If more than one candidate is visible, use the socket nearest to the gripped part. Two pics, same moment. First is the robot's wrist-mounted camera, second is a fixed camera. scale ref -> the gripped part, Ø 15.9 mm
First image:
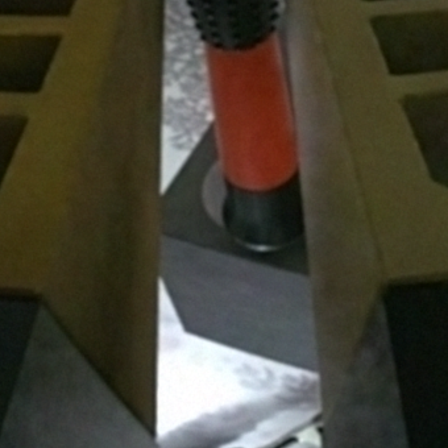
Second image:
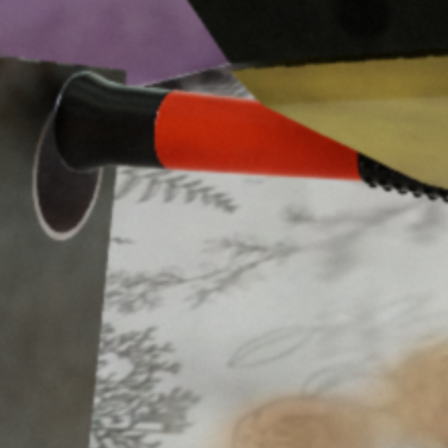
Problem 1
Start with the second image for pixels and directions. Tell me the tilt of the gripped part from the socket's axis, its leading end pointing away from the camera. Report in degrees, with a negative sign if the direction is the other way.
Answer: 4
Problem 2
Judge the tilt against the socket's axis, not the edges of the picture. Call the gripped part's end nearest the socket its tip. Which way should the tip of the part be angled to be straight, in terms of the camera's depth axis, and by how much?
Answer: Toward the camera, 4°
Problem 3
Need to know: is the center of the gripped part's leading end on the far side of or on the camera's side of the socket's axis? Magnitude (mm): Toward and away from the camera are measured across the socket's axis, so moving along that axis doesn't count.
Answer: 4.3 mm to the camera's side
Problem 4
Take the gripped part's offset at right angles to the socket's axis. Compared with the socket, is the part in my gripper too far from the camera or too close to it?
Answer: It's too close to the camera.
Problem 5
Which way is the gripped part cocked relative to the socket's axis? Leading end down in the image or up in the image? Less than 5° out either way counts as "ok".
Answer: ok
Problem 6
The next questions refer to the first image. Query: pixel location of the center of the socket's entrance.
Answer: (268, 185)
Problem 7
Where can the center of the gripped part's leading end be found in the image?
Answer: (269, 214)
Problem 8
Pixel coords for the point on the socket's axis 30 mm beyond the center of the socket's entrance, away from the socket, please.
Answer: (244, 74)
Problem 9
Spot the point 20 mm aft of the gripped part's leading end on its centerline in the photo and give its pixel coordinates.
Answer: (257, 149)
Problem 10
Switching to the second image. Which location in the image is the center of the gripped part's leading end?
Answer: (75, 121)
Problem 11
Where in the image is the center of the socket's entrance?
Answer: (70, 167)
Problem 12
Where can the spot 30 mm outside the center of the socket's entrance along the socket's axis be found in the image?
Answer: (244, 192)
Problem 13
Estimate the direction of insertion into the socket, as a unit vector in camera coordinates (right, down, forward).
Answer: [-0.95, -0.14, 0.29]
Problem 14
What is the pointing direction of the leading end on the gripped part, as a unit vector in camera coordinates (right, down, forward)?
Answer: [-0.93, -0.11, 0.35]
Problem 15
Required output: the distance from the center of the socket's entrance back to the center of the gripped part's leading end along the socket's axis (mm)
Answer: 2.1
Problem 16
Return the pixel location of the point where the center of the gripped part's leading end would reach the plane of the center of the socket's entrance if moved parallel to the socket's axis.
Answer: (63, 119)
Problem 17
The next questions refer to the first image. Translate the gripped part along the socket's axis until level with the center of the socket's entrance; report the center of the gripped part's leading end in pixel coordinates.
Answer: (270, 221)
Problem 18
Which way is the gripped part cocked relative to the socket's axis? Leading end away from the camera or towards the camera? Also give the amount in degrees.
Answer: 4° away
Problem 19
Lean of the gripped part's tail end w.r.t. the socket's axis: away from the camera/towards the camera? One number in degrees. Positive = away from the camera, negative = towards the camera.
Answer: -4
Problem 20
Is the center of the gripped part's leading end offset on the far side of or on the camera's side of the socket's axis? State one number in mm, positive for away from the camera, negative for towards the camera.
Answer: -8.4
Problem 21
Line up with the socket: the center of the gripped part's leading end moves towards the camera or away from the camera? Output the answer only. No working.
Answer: Away
